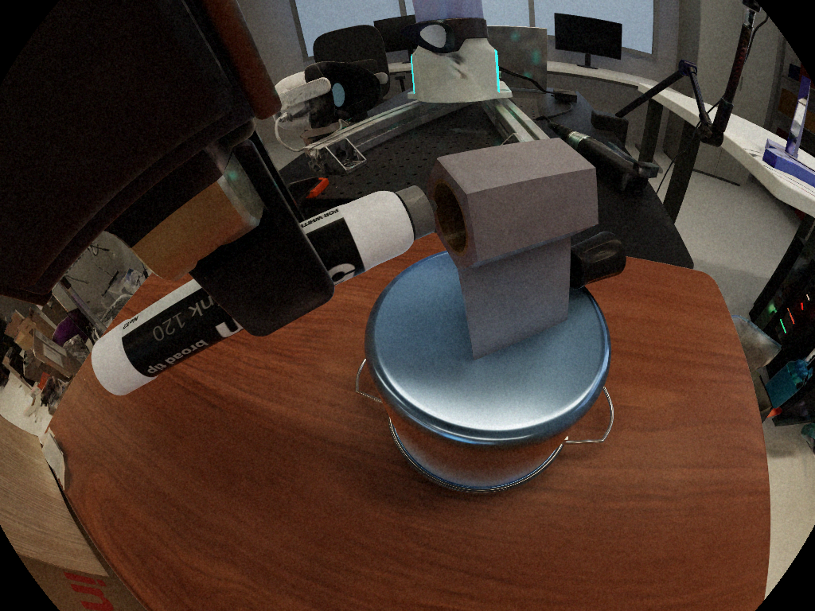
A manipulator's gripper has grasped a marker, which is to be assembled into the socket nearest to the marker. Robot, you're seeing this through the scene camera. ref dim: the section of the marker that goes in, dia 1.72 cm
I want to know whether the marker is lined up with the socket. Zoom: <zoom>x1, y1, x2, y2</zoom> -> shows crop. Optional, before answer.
<zoom>270, 130, 510, 370</zoom>
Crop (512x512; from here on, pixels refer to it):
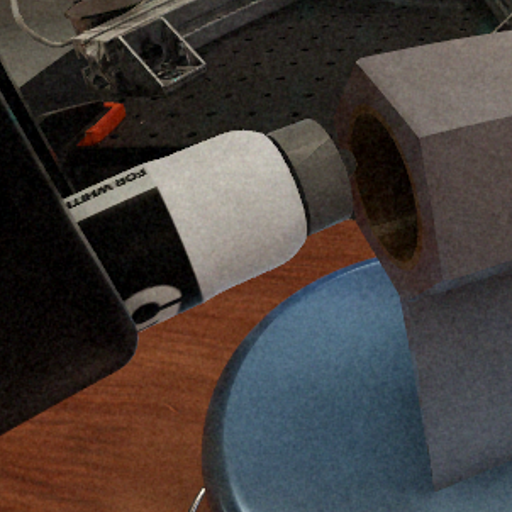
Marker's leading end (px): (355, 158)
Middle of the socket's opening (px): (382, 188)
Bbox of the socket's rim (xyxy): [351, 112, 417, 262]
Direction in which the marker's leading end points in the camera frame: [0.89, -0.42, 0.15]
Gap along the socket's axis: 1 mm
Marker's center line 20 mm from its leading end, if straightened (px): (193, 206)
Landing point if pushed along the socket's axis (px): (362, 156)
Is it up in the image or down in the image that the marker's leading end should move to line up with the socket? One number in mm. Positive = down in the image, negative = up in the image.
4
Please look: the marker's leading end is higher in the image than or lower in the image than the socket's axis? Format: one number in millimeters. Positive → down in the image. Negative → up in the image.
-4
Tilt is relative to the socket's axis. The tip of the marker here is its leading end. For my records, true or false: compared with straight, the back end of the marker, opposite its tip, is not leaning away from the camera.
True
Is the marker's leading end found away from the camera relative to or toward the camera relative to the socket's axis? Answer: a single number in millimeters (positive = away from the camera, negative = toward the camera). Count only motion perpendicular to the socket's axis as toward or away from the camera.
4
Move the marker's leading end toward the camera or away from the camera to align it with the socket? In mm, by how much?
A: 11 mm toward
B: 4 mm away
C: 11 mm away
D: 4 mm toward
D
